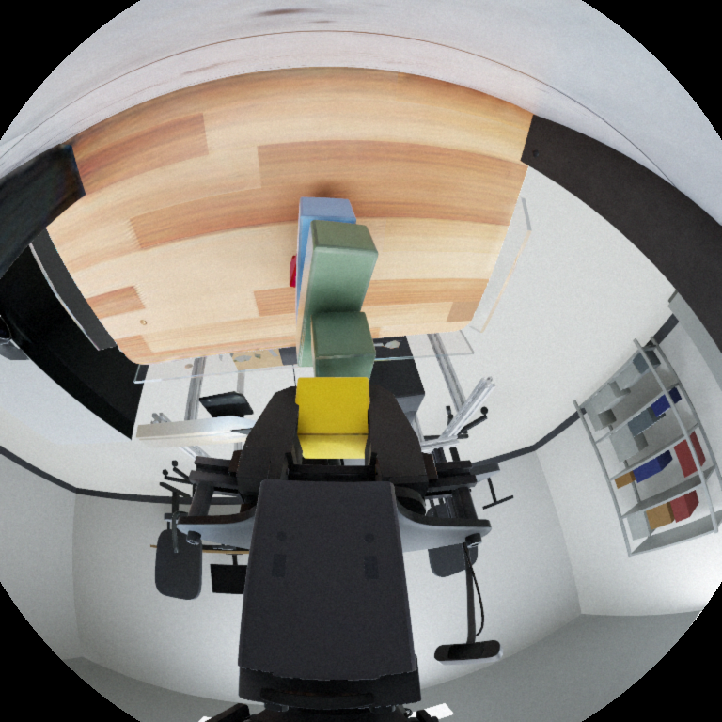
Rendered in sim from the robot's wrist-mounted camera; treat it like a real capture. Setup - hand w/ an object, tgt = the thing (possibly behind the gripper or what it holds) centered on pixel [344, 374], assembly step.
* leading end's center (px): [334, 394]
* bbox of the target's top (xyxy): [314, 353, 377, 392]
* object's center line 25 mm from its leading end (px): [333, 445]
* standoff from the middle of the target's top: 12.4 mm
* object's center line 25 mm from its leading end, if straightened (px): [341, 445]
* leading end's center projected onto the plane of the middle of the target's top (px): [331, 372]

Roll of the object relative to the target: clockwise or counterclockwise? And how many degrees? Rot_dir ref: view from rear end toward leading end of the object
counterclockwise, 5°

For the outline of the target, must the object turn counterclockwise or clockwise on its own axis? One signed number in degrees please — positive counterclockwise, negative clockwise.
-5

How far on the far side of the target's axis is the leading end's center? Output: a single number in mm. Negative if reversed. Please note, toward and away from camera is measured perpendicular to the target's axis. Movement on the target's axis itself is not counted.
-3.7

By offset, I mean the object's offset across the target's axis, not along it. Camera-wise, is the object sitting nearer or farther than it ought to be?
nearer

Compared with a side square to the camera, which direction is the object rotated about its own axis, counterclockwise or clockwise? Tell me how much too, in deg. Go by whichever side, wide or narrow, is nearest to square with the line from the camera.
counterclockwise, 3°

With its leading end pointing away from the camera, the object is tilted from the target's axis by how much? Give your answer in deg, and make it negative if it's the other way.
+1

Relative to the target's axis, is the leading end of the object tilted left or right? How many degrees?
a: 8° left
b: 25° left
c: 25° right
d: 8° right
d

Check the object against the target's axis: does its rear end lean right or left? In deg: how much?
left, 8°

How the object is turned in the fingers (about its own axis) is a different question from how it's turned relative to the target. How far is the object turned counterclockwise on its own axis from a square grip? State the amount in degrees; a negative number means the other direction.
+2

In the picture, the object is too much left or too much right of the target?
Too much left
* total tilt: 8°
